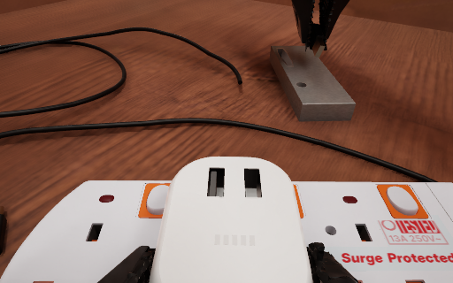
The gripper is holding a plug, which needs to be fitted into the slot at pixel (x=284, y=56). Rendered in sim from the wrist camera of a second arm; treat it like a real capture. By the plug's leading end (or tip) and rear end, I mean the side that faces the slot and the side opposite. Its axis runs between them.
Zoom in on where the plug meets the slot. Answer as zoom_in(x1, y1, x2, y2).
zoom_in(250, 0, 360, 110)
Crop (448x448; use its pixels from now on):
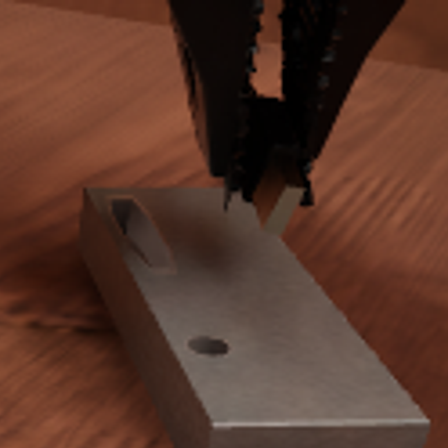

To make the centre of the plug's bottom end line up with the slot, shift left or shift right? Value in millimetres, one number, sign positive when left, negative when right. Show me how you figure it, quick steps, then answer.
Leading end at (247, 177), slot at (140, 231)
Gap along the axis ≈ 17.7 mm
Pushed straight in, it lands at (233, 252)
Its miss has a component of 95.5 px right
Scale that way ≈ 4.27 px/mm
Offset = 95.5 / 4.27 = 22.4 mm
=> 22.4

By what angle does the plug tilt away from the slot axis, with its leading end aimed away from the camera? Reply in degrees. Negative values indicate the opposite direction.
14

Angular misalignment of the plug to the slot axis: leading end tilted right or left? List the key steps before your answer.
Leading end at (247, 177)
10 mm back along its center line: (266, 140)
If it were straight, that would be at (256, 133)
The difference has a component of 10.9 px right
At about 4.64 px/mm, that's 10.9 / 4.64 = 2.3 mm
Its rear end leans asin(2.3 / 10) = 13° that way, so its leading end points left
=> left
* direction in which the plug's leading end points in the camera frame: [-0.20, 0.58, 0.79]
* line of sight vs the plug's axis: 60 degrees
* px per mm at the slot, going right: 4.2
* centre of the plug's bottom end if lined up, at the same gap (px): (150, 158)
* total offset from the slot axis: 23.3 mm
